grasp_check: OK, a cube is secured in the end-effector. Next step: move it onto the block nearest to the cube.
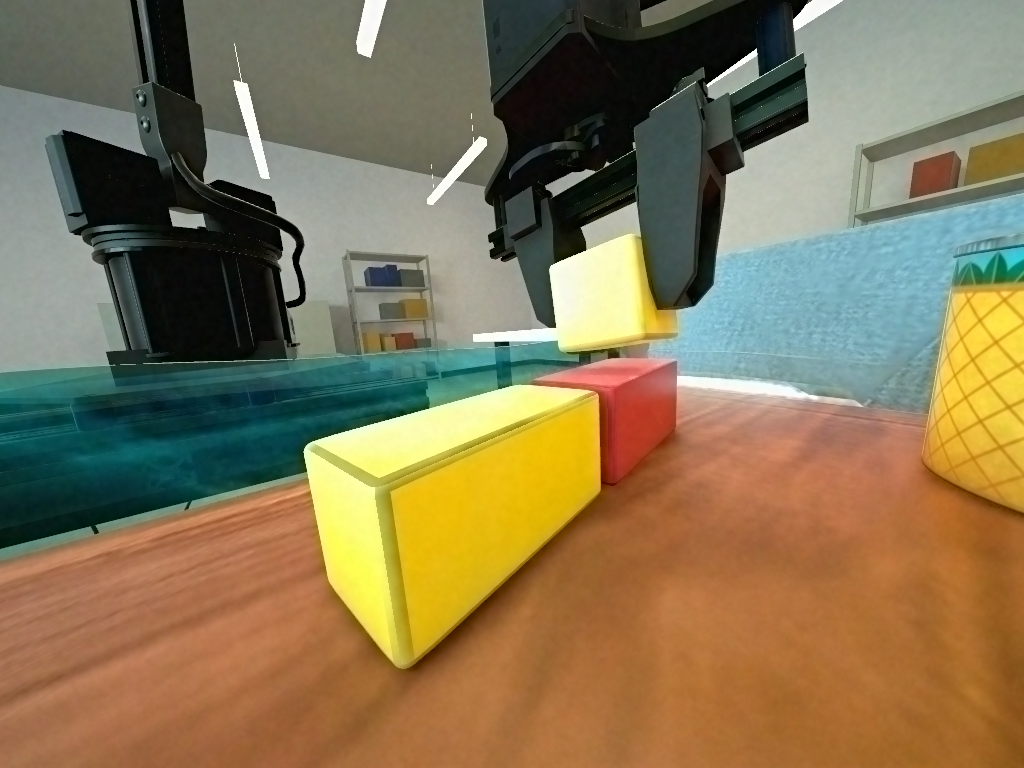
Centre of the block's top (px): (611,368)
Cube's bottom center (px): (618,345)
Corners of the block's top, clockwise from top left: (526,380), (610,357), (679,358), (613,386)
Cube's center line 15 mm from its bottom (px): (613,300)
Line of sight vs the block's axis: 82°
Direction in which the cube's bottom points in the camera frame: [0.12, 0.99, 0.04]
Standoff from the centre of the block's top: 8.5 mm
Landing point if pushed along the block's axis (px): (619,370)
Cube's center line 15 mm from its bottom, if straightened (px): (618,299)

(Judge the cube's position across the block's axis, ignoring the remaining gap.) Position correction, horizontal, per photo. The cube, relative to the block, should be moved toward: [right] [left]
Left

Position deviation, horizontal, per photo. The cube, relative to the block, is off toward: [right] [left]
Right

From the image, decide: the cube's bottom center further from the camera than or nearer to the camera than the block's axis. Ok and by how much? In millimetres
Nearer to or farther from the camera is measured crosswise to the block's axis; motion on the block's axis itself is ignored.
Hard to tell from this view: somewhere between 14.0 mm nearer and 3.0 mm nearer. I'd look again from closer, or from another side.

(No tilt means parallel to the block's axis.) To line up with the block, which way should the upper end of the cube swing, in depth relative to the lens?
Toward the lens

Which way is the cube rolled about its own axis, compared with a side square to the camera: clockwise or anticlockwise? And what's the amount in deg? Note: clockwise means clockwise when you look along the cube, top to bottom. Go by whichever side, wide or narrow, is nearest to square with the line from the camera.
26° clockwise

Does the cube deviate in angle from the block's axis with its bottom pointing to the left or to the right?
Right
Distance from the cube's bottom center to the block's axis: 7.6 mm
